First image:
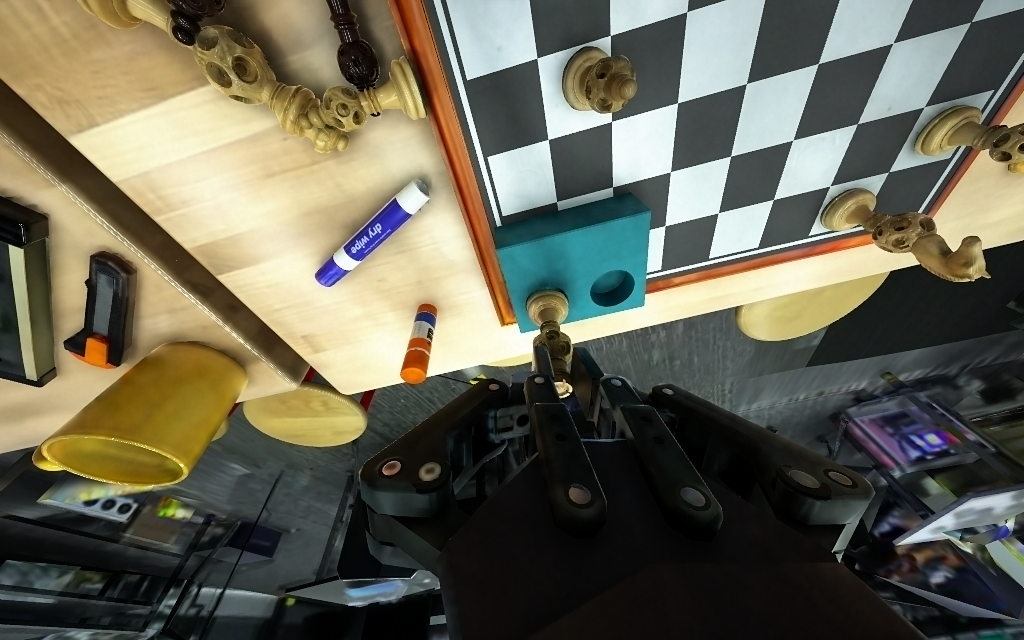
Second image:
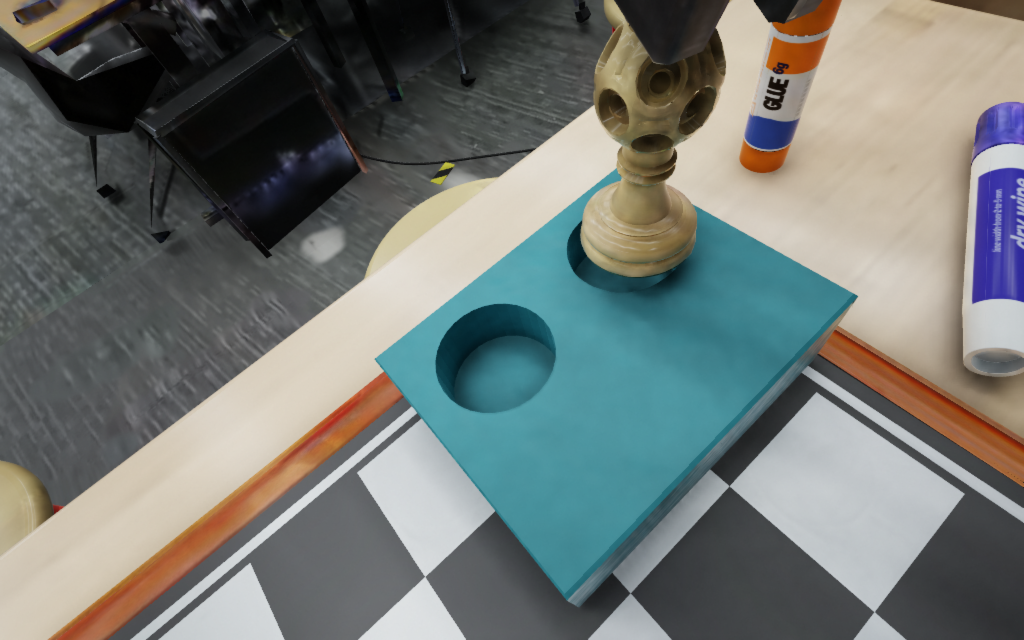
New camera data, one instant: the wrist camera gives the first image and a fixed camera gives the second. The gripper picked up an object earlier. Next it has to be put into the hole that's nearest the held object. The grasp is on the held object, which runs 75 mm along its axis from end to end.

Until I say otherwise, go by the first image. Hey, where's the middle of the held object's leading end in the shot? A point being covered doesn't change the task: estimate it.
[546, 305]
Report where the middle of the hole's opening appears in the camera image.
[546, 304]
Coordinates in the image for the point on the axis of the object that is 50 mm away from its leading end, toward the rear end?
[553, 357]
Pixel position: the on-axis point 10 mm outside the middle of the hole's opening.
[548, 312]
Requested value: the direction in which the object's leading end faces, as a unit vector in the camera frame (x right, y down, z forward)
[0.00, -0.66, 0.75]
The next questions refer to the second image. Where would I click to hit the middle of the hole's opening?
[623, 246]
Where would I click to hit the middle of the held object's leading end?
[636, 237]
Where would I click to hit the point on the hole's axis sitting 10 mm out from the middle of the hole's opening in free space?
[623, 222]
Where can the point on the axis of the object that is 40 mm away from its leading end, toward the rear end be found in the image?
[652, 101]
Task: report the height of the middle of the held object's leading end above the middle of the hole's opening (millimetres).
7 mm
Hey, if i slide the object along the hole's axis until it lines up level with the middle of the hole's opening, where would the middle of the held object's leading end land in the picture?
[635, 253]
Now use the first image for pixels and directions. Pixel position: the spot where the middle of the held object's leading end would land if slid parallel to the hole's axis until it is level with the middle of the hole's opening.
[545, 299]
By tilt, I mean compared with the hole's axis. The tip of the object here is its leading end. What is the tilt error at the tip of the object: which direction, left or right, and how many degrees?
Right, 4.4°
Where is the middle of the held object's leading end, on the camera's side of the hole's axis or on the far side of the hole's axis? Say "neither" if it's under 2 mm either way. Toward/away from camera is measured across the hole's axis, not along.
Camera's side
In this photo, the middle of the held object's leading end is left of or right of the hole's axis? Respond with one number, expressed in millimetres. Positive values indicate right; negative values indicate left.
0
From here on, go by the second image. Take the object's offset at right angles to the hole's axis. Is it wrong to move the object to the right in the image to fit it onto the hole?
Yes
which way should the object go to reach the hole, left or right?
left
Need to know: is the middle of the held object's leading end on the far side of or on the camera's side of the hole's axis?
Camera's side
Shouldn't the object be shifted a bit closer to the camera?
No
